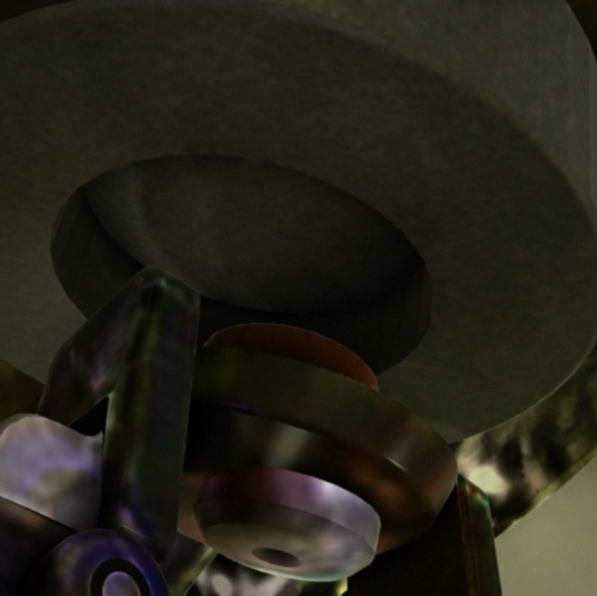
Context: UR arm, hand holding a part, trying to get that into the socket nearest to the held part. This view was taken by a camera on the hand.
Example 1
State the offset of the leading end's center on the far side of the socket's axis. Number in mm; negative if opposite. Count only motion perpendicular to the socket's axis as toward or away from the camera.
4.1
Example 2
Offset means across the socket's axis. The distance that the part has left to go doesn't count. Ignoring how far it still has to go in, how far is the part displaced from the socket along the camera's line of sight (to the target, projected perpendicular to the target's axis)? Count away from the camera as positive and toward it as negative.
+4.1 mm
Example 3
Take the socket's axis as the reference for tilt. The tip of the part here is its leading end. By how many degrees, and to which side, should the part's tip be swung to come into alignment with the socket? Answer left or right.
4 degrees, left
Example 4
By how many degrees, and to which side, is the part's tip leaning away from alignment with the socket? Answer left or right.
4 degrees, right
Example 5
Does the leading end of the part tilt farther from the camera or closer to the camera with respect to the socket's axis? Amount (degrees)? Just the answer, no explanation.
closer, 5°
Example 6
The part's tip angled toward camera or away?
toward
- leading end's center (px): (291, 365)
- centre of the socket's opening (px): (240, 289)
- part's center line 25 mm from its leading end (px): (245, 542)
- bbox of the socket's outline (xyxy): [50, 154, 432, 392]
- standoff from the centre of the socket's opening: 7.7 mm
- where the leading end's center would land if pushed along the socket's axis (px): (300, 319)
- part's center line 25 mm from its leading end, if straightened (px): (260, 538)
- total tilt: 6°
